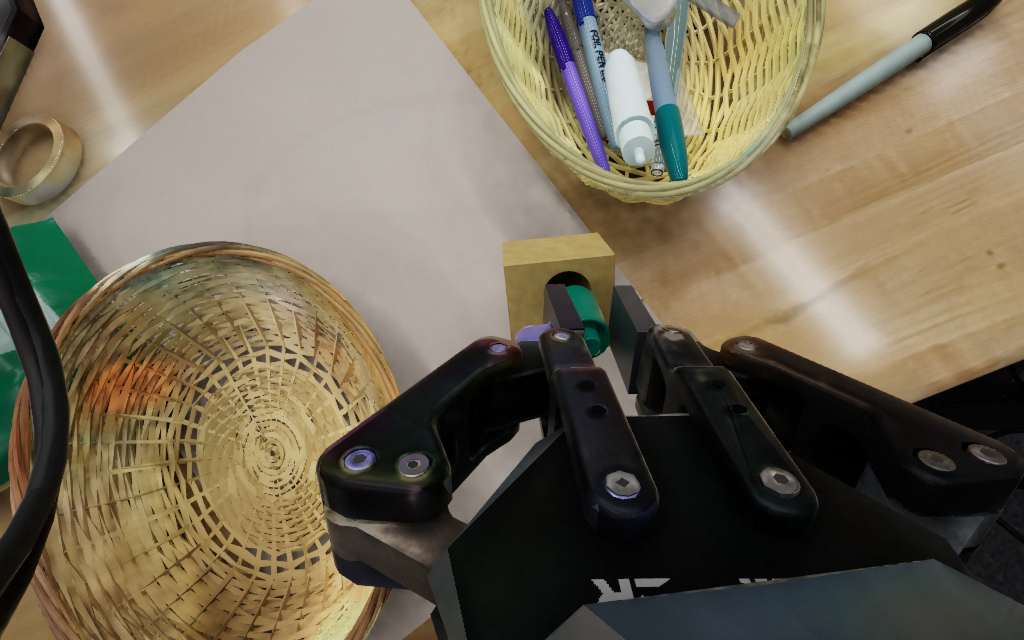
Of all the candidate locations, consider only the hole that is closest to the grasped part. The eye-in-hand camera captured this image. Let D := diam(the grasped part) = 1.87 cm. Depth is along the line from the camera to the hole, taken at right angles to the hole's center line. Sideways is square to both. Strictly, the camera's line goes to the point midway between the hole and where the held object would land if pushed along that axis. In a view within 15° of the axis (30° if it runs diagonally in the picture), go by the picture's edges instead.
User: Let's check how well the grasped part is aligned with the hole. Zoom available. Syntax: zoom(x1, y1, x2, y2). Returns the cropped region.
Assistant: zoom(530, 220, 670, 360)
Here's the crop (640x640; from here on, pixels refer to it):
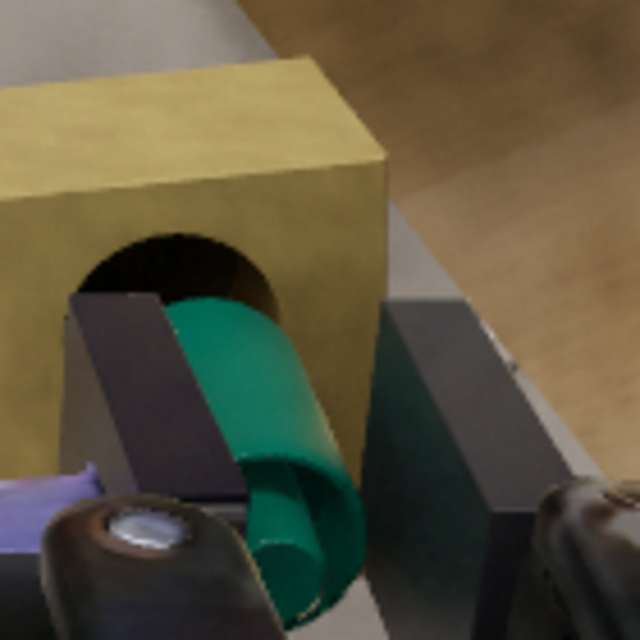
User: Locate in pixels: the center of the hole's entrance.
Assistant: x=171, y=338
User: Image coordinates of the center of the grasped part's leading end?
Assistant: x=200, y=396
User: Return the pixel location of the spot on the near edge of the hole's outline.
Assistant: x=134, y=241
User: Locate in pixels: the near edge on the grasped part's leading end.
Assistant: x=165, y=305
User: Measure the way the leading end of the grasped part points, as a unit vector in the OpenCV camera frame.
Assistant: [-0.04, -0.41, 0.91]
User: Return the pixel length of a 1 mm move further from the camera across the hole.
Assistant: 10.3
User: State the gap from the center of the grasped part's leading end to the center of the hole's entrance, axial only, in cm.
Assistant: 0.0 cm
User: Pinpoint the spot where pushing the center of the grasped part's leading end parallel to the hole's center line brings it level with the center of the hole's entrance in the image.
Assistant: x=199, y=395
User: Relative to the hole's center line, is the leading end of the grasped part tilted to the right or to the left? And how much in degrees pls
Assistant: left, 0.6 degrees
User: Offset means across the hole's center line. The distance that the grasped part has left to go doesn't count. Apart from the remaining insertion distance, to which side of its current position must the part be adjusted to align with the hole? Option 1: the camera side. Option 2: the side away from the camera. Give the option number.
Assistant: 1
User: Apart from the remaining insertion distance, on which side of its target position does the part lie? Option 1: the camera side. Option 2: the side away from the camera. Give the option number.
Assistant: 2
